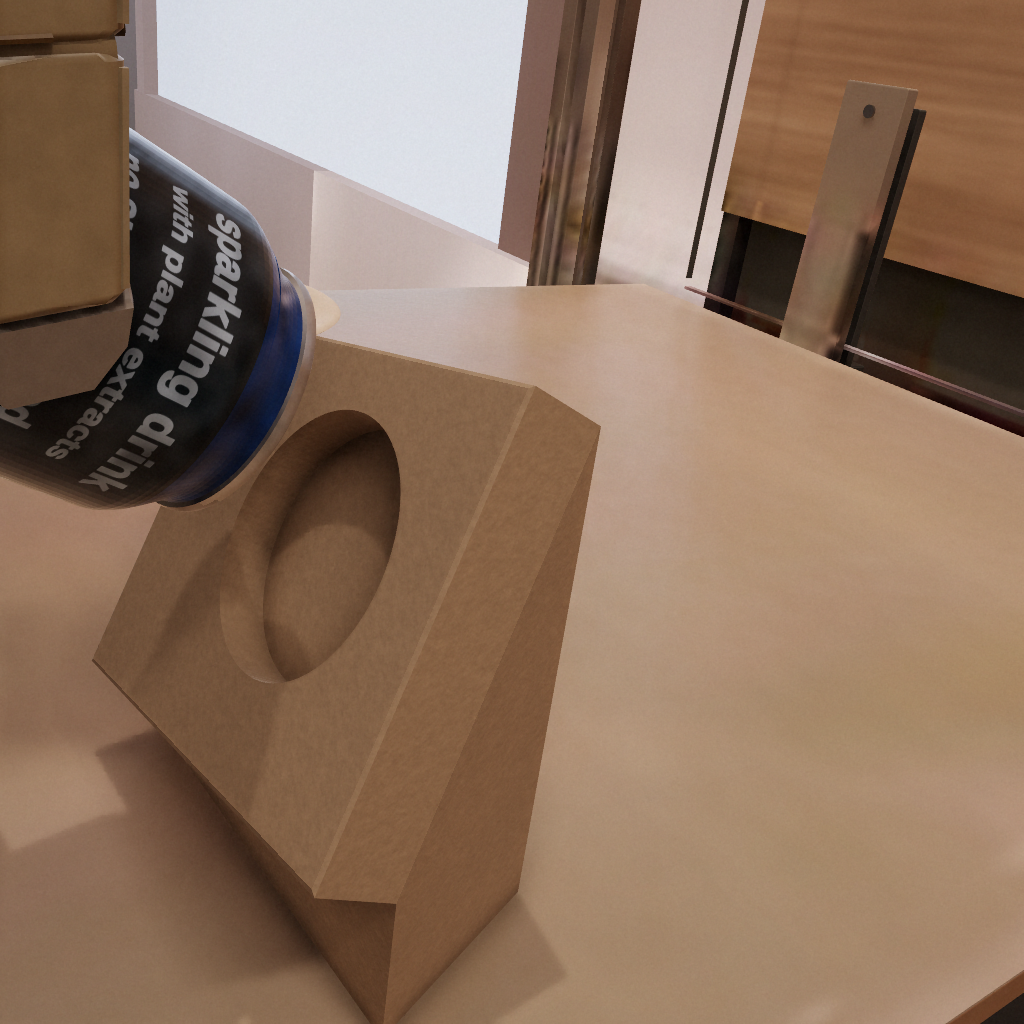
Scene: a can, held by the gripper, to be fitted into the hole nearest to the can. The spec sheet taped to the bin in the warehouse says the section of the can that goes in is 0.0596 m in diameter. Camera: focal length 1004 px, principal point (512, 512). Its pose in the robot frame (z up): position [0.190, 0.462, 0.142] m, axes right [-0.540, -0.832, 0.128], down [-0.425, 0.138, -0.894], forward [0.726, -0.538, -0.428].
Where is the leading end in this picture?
(227, 389)

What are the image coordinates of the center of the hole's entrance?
(303, 541)

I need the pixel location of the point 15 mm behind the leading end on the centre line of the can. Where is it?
(165, 356)

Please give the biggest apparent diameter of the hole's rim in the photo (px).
288

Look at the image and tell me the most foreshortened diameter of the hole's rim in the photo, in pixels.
157

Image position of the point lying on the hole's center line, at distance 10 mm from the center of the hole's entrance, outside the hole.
(264, 527)

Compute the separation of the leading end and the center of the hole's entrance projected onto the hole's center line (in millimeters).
23.6

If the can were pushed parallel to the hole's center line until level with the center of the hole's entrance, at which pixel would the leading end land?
(317, 431)

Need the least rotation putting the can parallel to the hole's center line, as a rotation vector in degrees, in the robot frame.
[-3, 2, -3]

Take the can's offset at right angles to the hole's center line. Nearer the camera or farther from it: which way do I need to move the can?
Nearer the camera.

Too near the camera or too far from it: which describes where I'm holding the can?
Too far from it.

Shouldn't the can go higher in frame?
No

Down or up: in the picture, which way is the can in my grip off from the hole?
up

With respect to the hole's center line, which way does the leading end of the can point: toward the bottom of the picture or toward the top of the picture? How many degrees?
2° down

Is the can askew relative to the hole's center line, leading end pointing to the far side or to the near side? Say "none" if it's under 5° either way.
none

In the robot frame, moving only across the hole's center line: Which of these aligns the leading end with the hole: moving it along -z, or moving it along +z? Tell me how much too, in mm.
17.5 mm -z

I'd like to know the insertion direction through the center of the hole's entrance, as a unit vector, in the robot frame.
[0.00, -0.87, -0.49]
